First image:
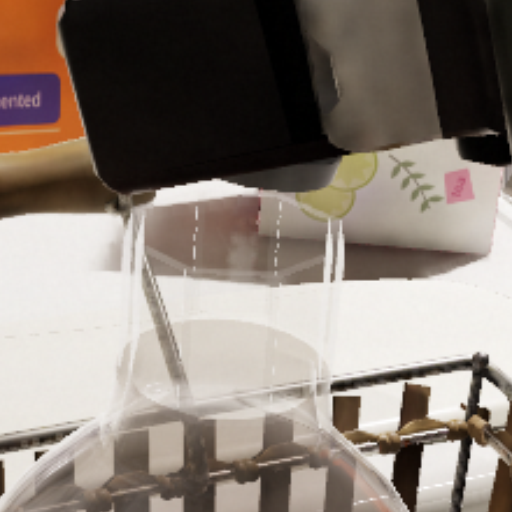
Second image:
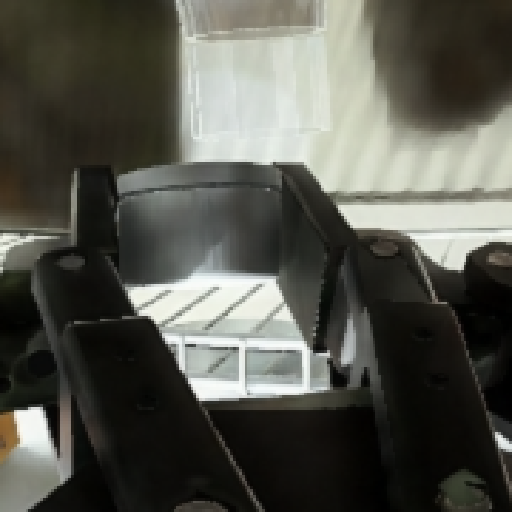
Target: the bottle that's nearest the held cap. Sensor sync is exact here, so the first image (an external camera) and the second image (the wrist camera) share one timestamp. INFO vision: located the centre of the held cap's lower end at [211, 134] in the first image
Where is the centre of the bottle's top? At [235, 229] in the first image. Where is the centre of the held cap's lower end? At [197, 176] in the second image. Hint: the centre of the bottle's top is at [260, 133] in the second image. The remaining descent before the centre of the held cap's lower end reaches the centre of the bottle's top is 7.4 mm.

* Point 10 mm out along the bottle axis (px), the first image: [241, 149]
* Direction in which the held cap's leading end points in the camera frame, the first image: [-0.38, 0.89, 0.24]
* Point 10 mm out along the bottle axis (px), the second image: [263, 187]
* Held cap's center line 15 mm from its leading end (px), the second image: [202, 255]
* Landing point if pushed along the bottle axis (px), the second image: [195, 137]
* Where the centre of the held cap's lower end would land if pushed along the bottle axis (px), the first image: [207, 190]
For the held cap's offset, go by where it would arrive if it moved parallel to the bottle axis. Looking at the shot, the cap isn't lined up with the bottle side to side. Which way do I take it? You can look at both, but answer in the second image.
Right
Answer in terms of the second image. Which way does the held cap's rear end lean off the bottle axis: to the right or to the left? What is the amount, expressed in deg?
0°
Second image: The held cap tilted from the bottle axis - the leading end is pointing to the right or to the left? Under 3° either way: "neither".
neither
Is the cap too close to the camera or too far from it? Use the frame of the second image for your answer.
Too far
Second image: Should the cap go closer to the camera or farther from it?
Closer
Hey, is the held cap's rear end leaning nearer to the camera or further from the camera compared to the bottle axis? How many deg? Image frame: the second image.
Nearer, 15°
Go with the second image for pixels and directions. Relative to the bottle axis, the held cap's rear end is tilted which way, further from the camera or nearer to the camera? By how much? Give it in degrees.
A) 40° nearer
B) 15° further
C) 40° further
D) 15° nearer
D
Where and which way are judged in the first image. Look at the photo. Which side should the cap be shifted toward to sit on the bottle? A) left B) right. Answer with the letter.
B
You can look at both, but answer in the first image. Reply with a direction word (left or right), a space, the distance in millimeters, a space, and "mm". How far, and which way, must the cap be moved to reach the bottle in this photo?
right 4 mm
